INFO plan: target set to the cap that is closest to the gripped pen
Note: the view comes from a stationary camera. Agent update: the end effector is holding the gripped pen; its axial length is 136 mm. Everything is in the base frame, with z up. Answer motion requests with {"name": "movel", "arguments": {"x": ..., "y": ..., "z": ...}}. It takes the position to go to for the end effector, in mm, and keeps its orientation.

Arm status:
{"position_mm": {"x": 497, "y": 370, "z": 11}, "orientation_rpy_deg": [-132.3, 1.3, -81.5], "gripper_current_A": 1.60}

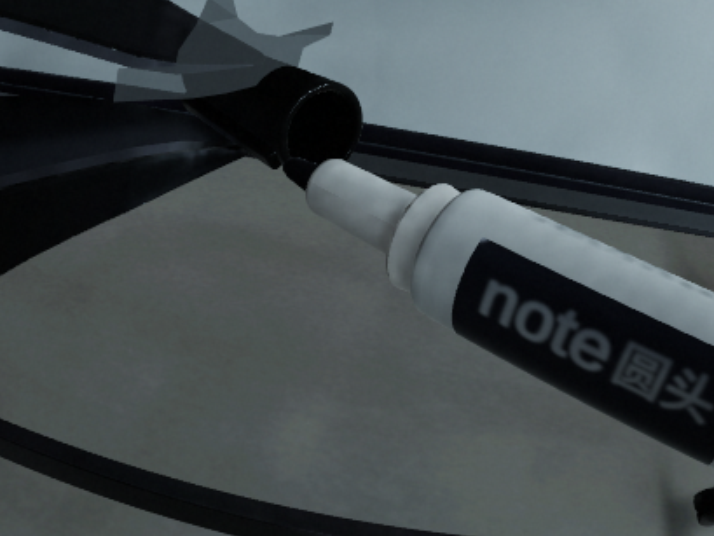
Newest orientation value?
[-132.3, 1.3, -81.5]
